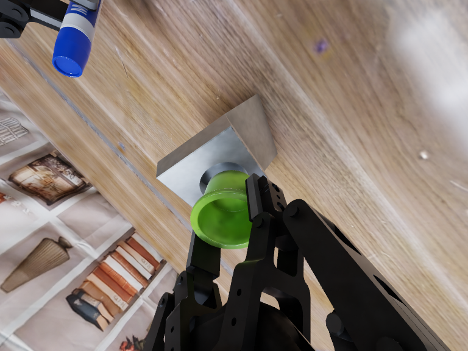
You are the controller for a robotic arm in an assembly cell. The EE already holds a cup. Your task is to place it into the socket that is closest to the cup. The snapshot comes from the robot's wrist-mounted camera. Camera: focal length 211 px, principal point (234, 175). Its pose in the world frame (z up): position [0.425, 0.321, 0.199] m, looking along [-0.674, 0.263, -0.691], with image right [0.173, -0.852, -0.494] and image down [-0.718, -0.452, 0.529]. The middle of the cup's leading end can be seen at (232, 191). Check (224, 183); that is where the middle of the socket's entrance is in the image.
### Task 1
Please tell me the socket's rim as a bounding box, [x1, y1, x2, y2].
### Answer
[199, 162, 248, 201]

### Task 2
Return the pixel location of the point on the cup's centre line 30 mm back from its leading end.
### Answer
(230, 218)

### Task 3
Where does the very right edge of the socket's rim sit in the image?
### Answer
(248, 175)

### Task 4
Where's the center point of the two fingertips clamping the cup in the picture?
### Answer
(231, 210)

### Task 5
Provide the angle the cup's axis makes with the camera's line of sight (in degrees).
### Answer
37°

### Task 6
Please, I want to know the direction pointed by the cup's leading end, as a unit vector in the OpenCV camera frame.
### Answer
[0.05, -0.54, 0.84]

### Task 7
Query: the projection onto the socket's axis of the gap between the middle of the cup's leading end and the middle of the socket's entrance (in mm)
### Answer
20.0 mm

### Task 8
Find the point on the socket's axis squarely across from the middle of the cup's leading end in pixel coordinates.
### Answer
(229, 198)

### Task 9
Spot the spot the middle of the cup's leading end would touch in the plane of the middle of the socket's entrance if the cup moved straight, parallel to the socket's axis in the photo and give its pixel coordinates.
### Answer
(227, 176)

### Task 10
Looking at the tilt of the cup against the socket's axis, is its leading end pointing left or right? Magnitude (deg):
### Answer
right, 14°

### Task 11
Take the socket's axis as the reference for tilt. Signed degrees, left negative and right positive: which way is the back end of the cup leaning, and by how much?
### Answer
-14°

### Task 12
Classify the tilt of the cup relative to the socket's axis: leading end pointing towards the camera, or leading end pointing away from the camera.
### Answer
away

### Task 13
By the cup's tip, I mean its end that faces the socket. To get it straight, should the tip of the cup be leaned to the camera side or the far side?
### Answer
Lean it 8° to the camera side.

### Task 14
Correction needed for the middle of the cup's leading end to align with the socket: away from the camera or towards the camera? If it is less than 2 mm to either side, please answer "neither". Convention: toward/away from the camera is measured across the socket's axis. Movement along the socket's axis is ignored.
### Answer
away

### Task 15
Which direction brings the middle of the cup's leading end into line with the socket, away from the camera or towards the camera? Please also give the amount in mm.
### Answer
away, 6.2 mm

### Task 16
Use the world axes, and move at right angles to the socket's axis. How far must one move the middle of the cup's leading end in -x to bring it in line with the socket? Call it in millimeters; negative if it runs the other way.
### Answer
7.2

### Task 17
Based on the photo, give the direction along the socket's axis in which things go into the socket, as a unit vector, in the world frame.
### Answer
[-0.14, 0.66, -0.74]
